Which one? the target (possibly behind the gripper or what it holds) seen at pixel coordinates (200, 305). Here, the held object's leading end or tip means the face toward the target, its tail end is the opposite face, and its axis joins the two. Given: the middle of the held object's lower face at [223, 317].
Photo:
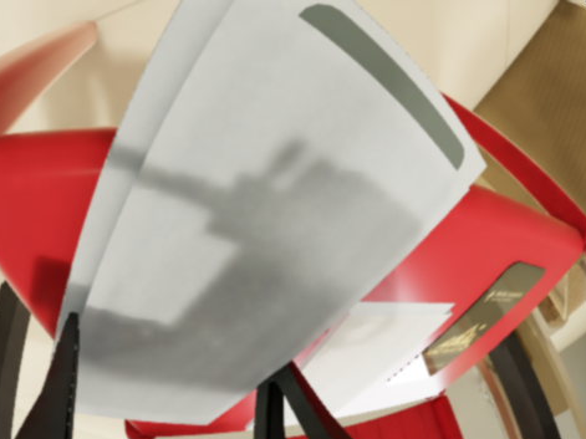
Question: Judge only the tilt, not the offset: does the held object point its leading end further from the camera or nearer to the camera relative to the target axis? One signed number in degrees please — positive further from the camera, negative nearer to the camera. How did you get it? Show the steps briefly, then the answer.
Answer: Leading end at [223, 317]
10 mm back along its center line: [228, 343]
If it were straight, that would be at [228, 344]
The difference has a component of 0.7 px nearer to the camera
At about 1.64 px/mm, that's 0.7 / 1.64 = 0.4 mm
Its tail end leans asin(0.4 / 10) = 2° that way, so its leading end points further from the camera
Answer: +2

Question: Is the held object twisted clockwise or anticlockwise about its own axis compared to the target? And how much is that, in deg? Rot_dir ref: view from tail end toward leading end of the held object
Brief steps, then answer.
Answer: Across its leading end, its midline runs from [92, 287] to [313, 337]
Matched to the target, that would run from [92, 288] to [314, 336]
So it's rolled about 1° clockwise
Answer: 1° clockwise
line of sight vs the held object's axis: 53°
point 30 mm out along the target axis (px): [212, 392]
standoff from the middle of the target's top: 5.2 mm
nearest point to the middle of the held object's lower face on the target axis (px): [202, 318]
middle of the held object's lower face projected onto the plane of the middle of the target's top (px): [220, 304]
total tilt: 3°
